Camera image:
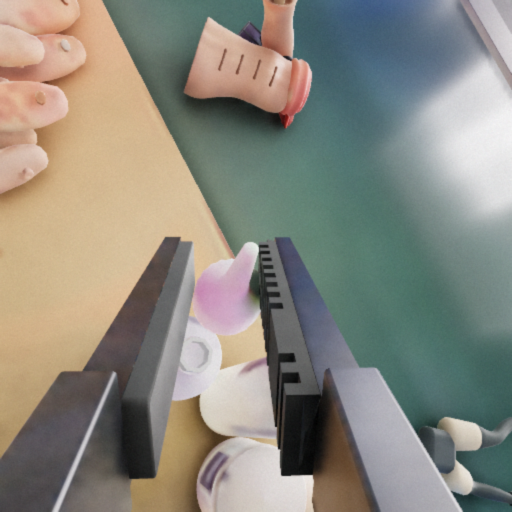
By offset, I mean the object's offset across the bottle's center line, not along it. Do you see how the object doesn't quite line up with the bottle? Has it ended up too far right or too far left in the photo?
It's ended up too far left.

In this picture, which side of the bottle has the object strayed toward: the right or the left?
It has strayed toward the left.

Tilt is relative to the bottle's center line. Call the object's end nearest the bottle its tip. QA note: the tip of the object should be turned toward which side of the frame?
Left

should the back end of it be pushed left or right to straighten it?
right

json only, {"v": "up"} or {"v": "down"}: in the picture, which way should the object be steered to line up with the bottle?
{"v": "down"}

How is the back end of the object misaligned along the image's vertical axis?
Tilted up

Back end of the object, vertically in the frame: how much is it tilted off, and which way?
6°, up
